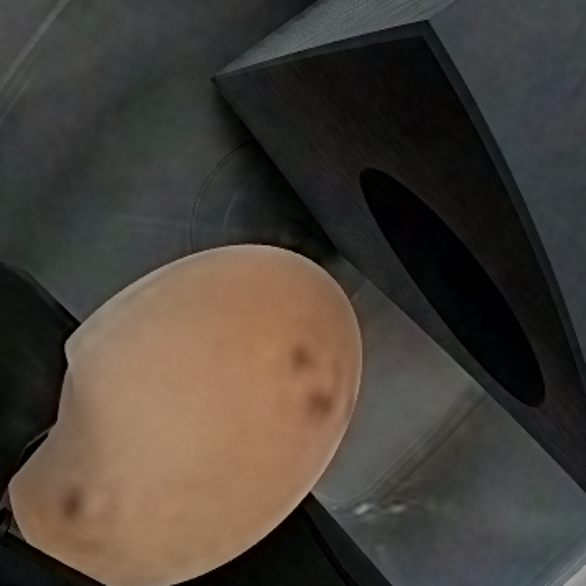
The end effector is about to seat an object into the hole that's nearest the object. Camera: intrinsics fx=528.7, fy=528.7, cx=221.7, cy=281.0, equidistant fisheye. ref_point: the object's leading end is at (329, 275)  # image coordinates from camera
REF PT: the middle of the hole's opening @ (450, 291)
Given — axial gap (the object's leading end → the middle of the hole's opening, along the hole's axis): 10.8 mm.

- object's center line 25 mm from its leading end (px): (194, 413)
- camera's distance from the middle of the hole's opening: 6.8 cm
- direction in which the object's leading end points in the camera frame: [0.70, -0.72, 0.00]
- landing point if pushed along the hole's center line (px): (394, 224)
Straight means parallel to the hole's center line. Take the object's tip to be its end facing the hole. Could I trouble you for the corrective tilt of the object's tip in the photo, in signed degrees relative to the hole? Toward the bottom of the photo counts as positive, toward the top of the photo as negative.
+9°
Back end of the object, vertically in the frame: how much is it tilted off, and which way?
9°, down
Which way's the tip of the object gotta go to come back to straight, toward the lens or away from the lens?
Toward
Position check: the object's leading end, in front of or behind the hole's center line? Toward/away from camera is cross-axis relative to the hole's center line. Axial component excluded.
behind
